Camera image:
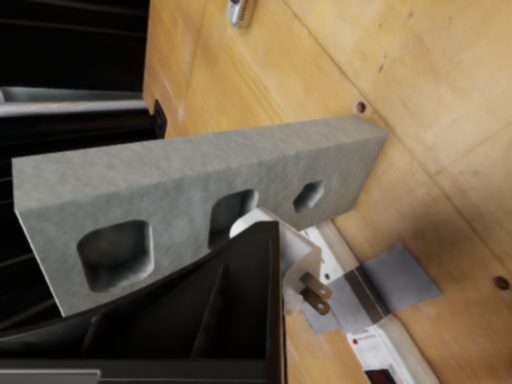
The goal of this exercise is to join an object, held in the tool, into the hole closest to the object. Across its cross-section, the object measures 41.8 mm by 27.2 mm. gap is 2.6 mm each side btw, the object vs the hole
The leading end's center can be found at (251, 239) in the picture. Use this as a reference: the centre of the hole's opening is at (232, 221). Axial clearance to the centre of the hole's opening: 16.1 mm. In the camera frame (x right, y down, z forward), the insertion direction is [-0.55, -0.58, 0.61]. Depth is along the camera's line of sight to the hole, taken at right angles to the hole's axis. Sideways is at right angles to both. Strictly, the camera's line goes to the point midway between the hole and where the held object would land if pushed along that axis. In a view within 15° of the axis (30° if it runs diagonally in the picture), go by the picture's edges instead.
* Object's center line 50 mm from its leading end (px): (316, 294)
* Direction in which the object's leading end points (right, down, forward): [-0.64, -0.43, 0.64]
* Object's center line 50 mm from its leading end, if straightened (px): (306, 308)
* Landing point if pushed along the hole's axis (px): (237, 221)
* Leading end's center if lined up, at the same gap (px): (246, 239)
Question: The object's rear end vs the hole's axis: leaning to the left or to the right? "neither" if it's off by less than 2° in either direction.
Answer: Right
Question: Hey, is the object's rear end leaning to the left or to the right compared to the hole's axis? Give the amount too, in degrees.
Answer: Right, 9°
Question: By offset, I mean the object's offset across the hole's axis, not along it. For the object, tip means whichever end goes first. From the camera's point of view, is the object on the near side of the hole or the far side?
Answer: The far side.
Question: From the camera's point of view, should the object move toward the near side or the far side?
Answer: Toward the near side.
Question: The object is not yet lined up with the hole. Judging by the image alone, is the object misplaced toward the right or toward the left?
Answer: Toward the right
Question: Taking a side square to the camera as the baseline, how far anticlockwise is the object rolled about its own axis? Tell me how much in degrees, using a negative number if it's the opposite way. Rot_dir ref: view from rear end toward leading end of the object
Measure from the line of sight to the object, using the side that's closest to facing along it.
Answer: -26
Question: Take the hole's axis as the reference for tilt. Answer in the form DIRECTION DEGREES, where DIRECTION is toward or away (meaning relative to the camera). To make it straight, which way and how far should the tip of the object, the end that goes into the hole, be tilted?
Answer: toward 4
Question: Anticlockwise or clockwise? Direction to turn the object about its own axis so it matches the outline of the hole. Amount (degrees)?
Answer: Clockwise, 13°
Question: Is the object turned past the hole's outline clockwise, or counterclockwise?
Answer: counterclockwise
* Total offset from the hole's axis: 3.8 mm
